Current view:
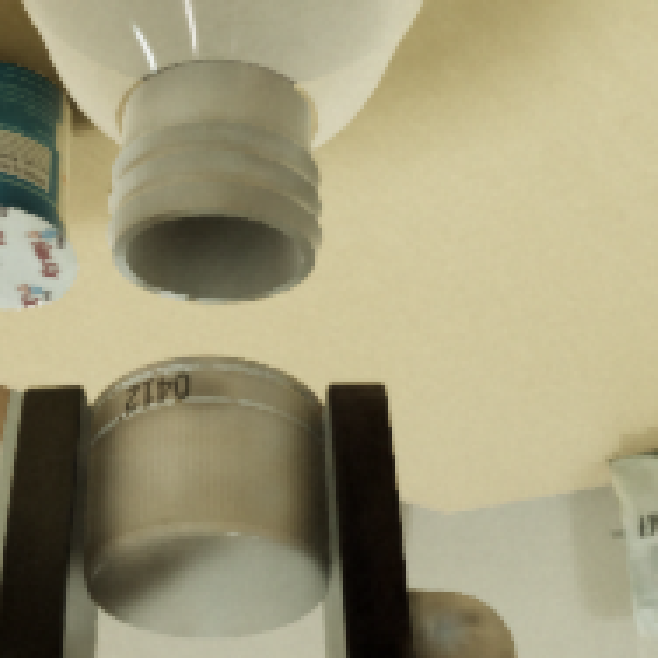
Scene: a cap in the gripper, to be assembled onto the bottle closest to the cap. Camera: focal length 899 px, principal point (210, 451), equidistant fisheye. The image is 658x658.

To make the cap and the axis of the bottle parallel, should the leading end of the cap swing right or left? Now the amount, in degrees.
0.9° right

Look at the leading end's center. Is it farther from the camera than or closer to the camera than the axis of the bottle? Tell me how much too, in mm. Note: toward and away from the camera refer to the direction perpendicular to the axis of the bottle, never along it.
15.6 mm farther

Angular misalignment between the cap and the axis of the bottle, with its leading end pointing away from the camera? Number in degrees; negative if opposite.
+19.1
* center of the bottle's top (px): (214, 260)
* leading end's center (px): (208, 433)
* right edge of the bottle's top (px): (317, 263)
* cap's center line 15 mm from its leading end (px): (207, 532)
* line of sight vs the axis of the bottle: 61.9°
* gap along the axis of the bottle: 17.5 mm
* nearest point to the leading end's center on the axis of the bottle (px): (210, 394)
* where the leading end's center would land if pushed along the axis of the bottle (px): (211, 313)
